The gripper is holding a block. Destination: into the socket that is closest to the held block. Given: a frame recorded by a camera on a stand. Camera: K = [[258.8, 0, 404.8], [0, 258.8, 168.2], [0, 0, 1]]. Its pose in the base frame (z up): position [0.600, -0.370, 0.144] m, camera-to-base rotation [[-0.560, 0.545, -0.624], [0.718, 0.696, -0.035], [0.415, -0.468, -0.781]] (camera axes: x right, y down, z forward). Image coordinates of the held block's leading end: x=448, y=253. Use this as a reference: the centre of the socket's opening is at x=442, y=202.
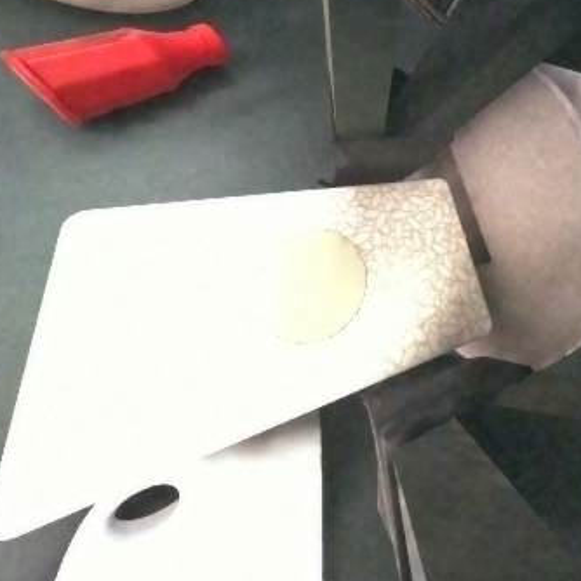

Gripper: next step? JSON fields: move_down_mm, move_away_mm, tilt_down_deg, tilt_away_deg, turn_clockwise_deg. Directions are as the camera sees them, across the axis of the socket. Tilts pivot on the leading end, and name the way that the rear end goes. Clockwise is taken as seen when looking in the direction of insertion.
{"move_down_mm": -14.2, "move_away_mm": 3.1, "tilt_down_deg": -1, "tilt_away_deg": -5, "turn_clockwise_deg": -1}
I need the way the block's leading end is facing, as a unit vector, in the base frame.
[-0.80, 0.60, 0.09]
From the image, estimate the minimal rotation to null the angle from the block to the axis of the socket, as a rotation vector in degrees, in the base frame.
[-3, -4, 0]
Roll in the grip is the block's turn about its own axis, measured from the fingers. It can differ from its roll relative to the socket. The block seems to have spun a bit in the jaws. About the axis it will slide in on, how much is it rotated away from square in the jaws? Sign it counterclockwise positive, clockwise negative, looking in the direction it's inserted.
-2.4°
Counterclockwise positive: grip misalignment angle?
-2.4°
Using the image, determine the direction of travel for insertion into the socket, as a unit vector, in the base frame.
[-0.80, 0.60, 0.00]
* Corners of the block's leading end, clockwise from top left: x=418, y=203, x=447, y=177, x=496, y=330, x=450, y=325
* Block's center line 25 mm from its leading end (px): x=358, y=273
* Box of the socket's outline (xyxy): [410, 126, 492, 275]
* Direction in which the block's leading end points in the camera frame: [0.91, -0.06, 0.41]
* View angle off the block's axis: 59.3°
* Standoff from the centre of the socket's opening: 0.0034 m
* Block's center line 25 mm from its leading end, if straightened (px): x=360, y=272
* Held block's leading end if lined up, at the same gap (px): x=433, y=203
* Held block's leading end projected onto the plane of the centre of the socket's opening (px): x=458, y=250
